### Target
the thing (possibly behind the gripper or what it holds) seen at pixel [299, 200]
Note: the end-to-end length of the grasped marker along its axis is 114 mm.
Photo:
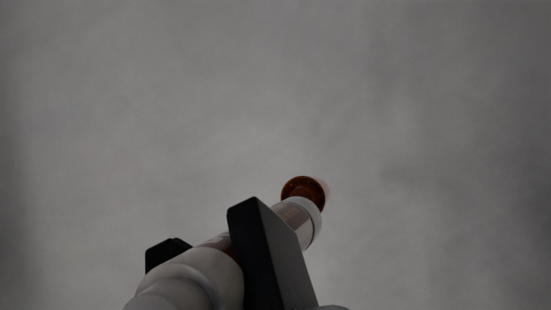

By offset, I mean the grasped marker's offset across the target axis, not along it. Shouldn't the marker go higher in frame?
Yes

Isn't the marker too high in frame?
No

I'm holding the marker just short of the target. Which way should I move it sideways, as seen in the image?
Left.
